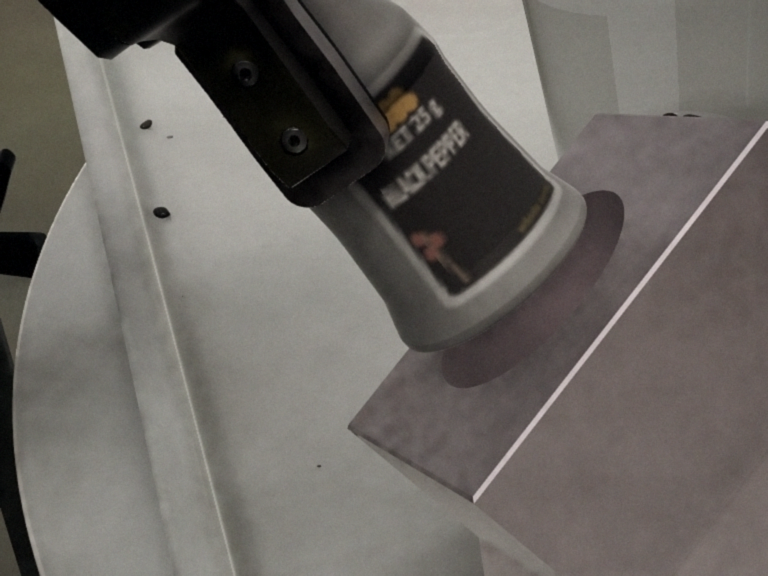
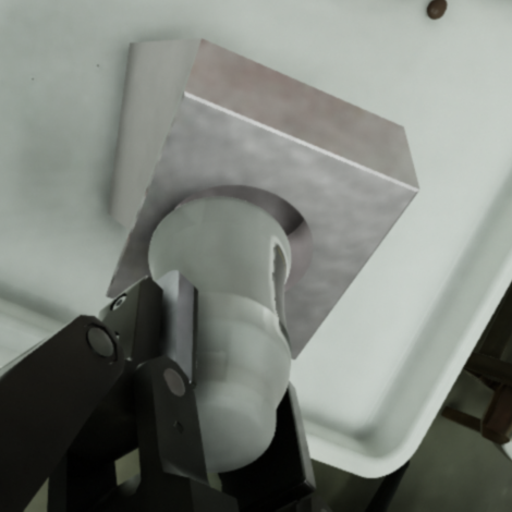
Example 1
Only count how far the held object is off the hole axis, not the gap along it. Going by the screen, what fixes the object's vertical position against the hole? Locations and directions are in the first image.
Bring it higher
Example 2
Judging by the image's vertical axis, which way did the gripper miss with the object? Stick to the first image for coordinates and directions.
Down
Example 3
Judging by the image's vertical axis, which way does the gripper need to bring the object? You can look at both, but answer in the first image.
Up
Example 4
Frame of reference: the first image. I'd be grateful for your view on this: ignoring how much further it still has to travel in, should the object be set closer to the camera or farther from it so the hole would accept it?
closer
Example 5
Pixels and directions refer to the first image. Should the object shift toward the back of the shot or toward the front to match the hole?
Toward the front
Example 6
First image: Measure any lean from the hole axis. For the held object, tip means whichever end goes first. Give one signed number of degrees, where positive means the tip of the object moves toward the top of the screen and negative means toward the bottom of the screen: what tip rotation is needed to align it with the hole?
7
